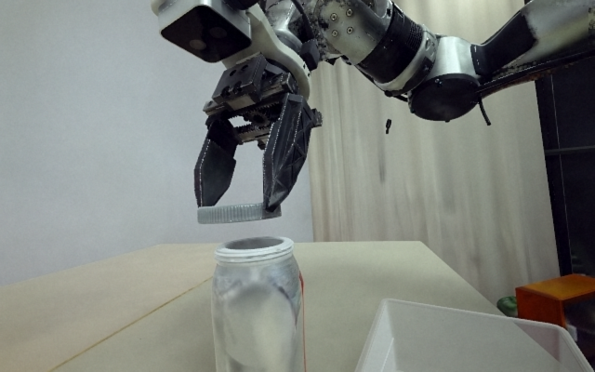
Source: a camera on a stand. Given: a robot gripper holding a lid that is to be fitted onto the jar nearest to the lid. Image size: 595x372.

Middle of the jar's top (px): (255, 242)
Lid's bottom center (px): (241, 219)
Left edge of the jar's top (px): (215, 246)
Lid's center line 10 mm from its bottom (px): (240, 203)
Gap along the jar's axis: 13.3 mm
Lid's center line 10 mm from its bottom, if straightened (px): (240, 203)
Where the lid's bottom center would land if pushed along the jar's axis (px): (242, 240)

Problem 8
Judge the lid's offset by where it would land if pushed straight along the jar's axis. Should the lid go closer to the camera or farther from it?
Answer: Closer

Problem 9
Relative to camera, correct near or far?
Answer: Near

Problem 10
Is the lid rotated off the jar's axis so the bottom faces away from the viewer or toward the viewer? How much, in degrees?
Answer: Toward, 1°

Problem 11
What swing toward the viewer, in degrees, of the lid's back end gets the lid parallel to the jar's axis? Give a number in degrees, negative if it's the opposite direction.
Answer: 1
